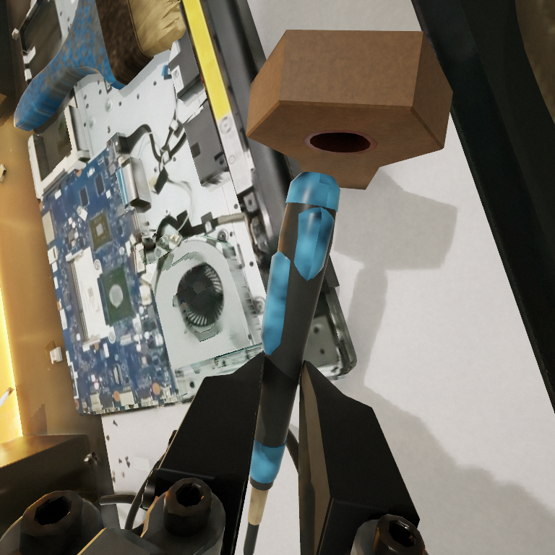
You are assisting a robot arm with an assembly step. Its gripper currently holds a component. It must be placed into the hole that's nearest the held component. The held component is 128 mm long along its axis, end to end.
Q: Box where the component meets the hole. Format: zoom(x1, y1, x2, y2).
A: zoom(170, 80, 450, 360)
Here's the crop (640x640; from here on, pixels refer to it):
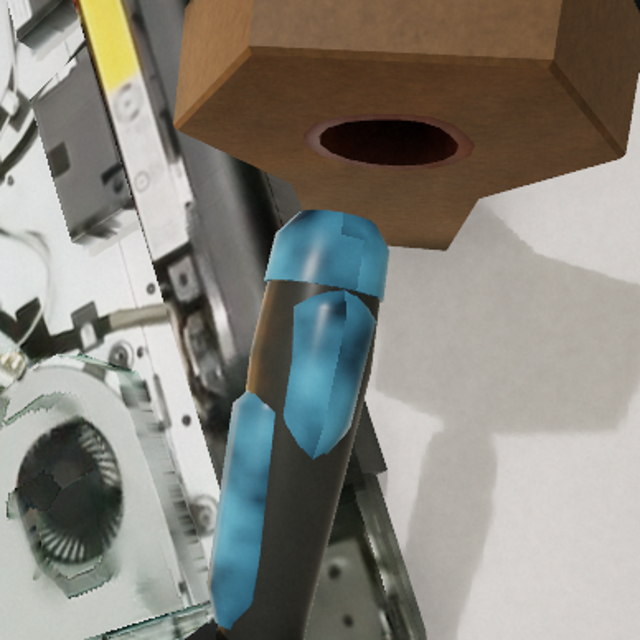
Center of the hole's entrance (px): (388, 144)
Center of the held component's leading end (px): (337, 220)
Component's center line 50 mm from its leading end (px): (267, 596)
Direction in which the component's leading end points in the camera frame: [0.17, -0.98, -0.12]
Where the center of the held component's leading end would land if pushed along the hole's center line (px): (346, 140)
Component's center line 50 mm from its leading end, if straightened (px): (289, 602)

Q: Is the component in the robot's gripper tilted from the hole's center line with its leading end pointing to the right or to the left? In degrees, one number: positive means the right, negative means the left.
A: 4
